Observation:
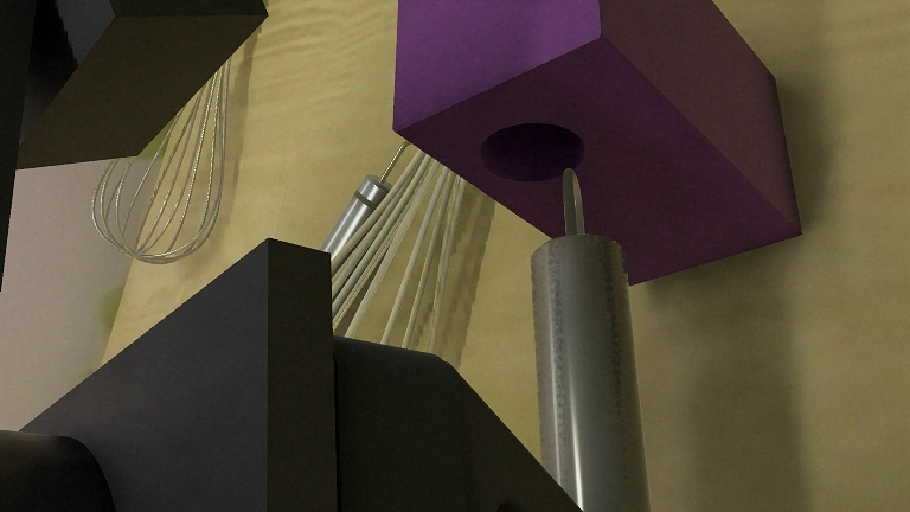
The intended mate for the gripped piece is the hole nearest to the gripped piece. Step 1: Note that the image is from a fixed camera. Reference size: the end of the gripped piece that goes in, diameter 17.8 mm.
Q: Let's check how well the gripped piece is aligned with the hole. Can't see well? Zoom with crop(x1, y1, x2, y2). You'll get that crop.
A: crop(310, 82, 740, 512)
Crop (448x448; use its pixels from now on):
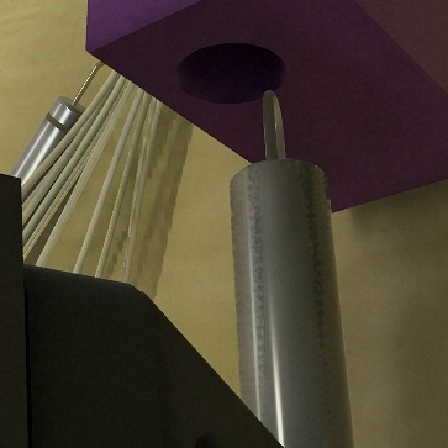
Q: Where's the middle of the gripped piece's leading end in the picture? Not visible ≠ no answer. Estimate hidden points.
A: x=271, y=94
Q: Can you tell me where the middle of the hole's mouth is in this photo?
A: x=230, y=74
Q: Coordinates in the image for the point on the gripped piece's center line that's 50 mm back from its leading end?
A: x=291, y=348
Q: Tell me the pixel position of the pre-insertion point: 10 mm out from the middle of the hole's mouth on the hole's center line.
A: x=232, y=120
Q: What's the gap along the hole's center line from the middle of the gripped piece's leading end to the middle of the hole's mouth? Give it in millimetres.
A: 2.6 mm
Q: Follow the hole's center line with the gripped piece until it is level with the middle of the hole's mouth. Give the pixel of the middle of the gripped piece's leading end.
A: x=270, y=83
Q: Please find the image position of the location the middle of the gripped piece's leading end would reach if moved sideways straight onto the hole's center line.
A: x=231, y=86
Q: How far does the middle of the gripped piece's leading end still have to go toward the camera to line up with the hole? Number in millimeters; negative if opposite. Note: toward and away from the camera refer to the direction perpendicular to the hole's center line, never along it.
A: 3.5
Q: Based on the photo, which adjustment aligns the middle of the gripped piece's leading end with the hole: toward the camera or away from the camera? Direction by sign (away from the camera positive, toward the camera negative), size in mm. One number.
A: -3.5
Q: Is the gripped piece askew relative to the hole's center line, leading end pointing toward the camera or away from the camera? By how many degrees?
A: away, 1°
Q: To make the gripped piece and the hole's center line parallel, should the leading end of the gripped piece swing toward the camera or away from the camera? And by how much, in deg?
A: toward, 1°
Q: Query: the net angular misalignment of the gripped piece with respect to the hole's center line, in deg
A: 1°
